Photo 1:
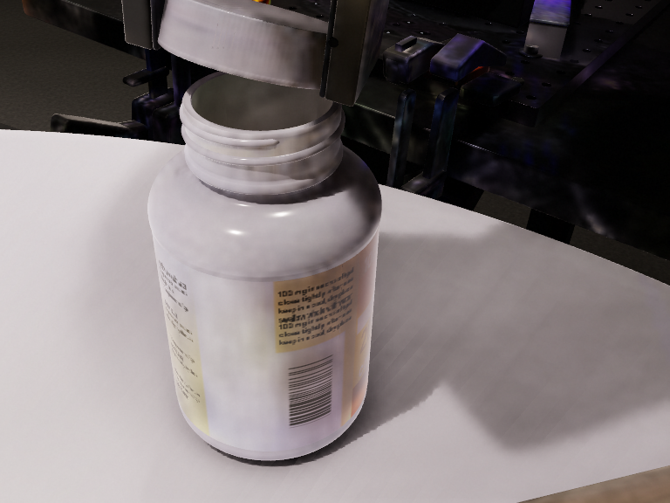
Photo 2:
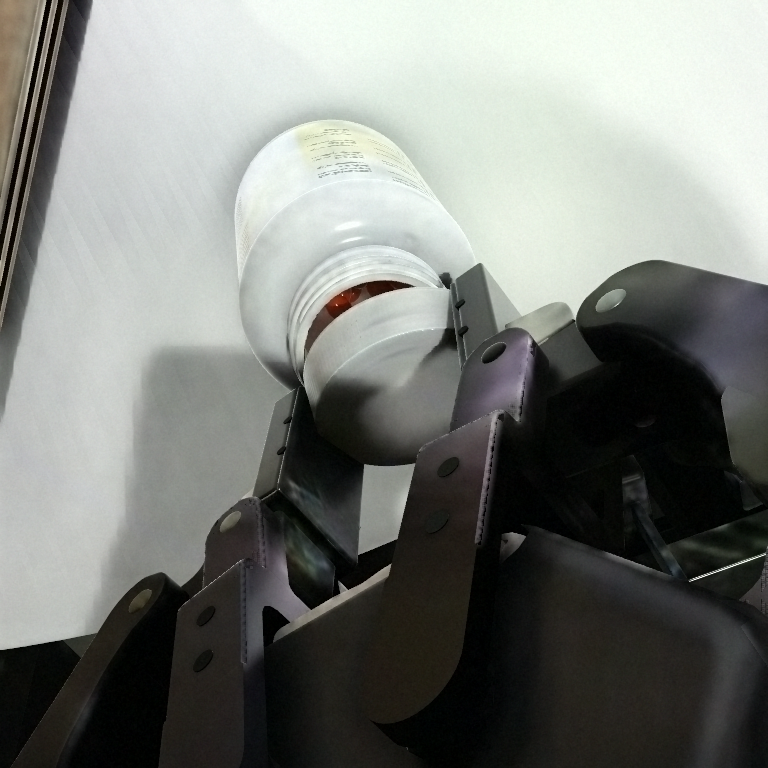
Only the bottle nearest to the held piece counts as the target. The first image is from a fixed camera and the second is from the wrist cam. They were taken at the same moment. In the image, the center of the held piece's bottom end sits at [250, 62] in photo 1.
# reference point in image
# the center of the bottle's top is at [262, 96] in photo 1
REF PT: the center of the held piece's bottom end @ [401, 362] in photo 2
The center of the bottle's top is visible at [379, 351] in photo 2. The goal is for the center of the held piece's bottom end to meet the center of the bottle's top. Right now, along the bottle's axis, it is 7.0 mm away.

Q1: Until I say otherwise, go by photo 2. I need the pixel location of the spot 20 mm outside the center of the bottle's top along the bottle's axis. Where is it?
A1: [396, 397]
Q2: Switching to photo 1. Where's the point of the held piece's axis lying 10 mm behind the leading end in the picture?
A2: [260, 15]
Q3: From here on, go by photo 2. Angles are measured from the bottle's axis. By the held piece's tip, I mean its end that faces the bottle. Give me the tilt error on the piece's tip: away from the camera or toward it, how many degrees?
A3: Toward the camera, 20°
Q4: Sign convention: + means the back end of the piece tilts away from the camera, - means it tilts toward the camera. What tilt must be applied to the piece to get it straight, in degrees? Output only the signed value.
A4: -20
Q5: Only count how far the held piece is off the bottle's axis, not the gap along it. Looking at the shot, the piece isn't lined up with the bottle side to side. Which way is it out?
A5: Right
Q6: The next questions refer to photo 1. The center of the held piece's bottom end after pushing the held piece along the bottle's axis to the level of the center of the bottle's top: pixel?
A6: [251, 92]
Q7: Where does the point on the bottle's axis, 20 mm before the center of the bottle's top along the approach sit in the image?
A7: [259, 6]
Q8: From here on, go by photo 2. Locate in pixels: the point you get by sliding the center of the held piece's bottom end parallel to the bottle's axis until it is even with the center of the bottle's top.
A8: [395, 346]
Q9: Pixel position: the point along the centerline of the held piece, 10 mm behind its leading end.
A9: [414, 398]
